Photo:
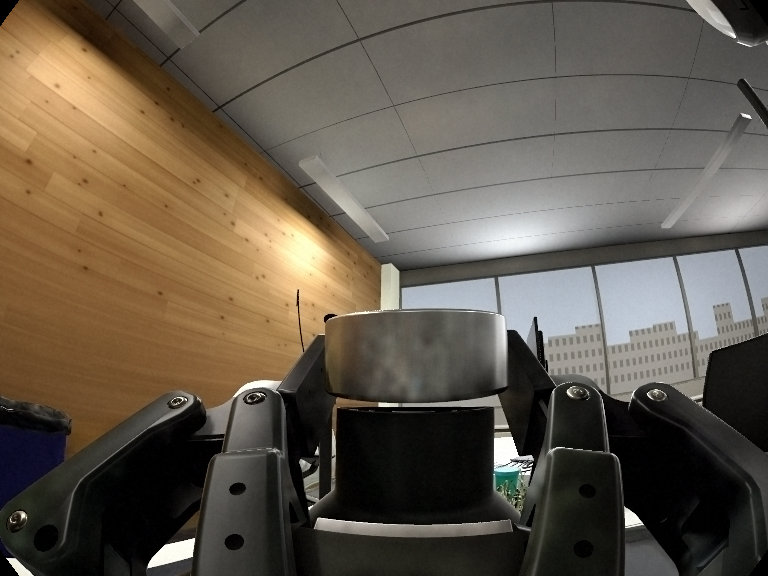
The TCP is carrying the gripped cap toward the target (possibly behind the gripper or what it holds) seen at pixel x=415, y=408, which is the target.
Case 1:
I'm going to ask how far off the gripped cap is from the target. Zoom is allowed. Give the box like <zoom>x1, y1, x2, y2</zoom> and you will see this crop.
<zoom>250, 270, 550, 570</zoom>
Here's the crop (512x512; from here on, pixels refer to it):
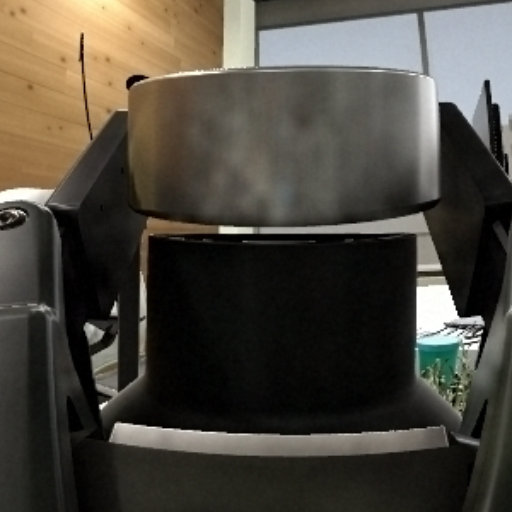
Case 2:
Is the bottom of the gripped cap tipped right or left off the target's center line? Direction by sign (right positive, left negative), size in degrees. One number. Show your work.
Bottom at [284, 209]
20 mm back along its center line: [283, 100]
If it were straight, that would be at [284, 102]
The difference has a component of 1.2 px left
At about 5.37 px/mm, that's 1.2 / 5.37 = 0.2 mm
Its top leans asin(0.2 / 20) = 1° that way, so its bottom points right
=> 1
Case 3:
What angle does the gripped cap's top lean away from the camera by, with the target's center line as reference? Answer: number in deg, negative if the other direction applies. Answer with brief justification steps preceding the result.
Bottom at [284, 209]
20 mm back along its center line: [283, 100]
If it were straight, that would be at [284, 102]
The difference has a component of 2.6 px toward the camera
At about 1.14 px/mm, that's 2.6 / 1.14 = 2.3 mm
Its top leans asin(2.3 / 20) = 7° that way, so its bottom points away from the camera
=> -7
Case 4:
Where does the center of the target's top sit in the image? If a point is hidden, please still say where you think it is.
[282, 237]
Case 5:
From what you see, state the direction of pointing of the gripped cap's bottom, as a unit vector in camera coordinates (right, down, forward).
[0.00, 0.97, -0.23]
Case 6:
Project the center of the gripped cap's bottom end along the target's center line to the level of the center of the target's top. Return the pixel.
[284, 237]
